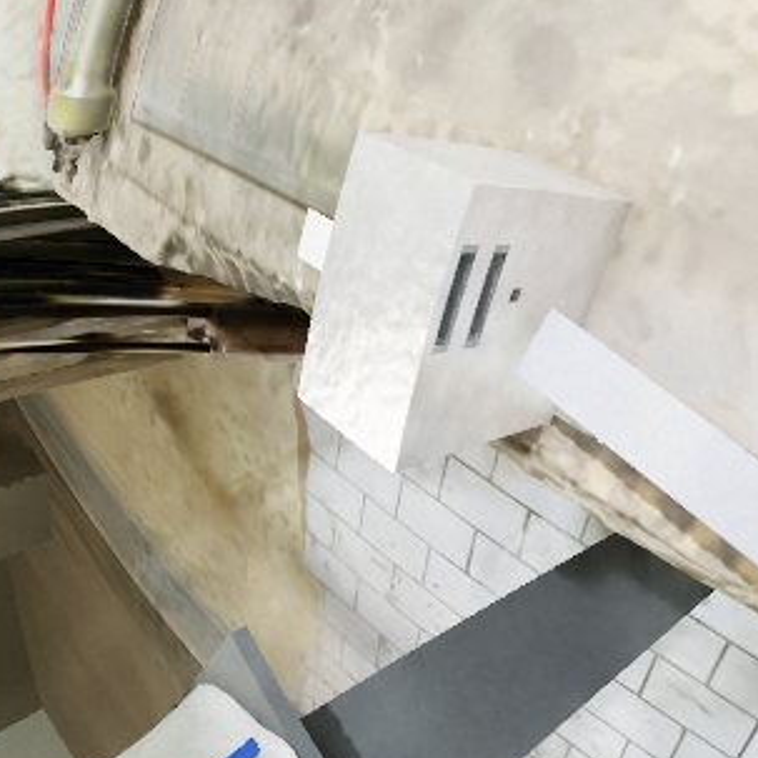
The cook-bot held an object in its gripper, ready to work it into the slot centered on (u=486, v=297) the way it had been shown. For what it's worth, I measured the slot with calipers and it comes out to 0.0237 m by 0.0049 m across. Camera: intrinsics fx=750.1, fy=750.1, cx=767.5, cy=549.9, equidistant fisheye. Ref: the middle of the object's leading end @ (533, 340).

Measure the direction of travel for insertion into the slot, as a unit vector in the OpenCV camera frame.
[-0.84, -0.53, 0.14]
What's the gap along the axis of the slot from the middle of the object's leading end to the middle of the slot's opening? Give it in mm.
8.1 mm
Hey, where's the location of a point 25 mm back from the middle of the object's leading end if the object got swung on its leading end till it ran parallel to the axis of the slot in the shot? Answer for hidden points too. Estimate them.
(606, 383)
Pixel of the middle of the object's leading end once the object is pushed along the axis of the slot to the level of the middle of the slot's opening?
(512, 327)
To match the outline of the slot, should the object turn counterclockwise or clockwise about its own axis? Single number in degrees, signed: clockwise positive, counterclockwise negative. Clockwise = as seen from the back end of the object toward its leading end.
-11.7
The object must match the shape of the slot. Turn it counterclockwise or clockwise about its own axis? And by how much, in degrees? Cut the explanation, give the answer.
11.7° counterclockwise
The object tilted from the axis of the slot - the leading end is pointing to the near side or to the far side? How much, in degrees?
1.0° to the far side
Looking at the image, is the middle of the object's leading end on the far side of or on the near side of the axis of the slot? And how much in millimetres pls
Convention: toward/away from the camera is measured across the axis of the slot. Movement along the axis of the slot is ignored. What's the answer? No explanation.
17.4 mm to the far side
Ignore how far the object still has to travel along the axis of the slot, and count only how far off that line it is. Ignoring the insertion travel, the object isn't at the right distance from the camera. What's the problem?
It's too far from the camera.
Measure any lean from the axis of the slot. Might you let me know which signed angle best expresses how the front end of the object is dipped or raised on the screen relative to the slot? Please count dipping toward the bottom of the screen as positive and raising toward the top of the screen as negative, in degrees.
-5.6°
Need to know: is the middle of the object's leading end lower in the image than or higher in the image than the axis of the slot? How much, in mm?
3.4 mm lower
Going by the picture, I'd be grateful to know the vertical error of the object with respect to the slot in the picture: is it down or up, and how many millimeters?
Down, 3.4 mm
